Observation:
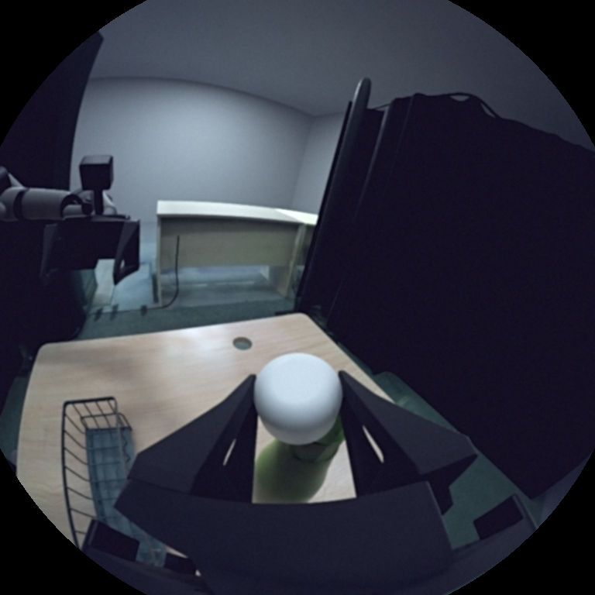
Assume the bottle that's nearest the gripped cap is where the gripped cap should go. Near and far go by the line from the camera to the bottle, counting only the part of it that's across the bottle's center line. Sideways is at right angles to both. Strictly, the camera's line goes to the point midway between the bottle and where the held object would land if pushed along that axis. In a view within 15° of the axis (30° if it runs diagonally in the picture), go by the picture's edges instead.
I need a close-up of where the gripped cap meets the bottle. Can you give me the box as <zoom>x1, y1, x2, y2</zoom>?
<zoom>170, 300, 360, 490</zoom>
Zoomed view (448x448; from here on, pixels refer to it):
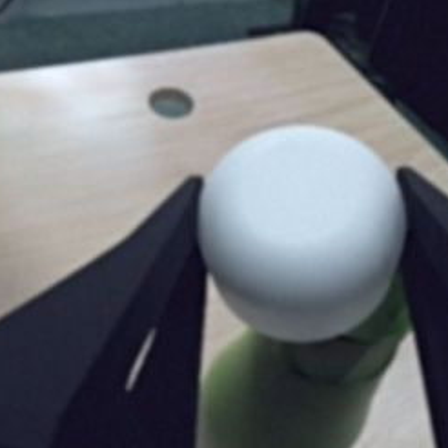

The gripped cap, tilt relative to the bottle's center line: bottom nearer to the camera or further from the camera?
Further

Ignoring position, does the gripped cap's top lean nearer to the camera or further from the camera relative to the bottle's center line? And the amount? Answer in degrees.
Nearer, 15 deg
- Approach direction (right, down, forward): [-0.23, 0.86, 0.46]
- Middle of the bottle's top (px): (360, 281)

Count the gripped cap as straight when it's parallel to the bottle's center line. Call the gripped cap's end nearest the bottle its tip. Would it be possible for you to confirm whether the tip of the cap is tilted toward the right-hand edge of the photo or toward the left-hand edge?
It is tilted toward the right-hand edge.

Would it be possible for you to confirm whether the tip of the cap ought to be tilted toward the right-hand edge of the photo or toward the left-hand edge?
It ought to be tilted toward the left-hand edge.
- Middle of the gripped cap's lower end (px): (302, 255)

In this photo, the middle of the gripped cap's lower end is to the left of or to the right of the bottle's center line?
Left

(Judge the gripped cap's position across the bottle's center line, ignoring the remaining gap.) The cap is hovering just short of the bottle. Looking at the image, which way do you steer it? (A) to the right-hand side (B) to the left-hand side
A
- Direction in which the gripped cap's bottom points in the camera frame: [0.00, 0.79, 0.62]
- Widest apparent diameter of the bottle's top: 145 px
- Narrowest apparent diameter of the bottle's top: 115 px
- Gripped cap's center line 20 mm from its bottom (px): (302, 216)
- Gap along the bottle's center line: 8.4 mm
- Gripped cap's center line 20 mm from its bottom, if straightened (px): (324, 203)
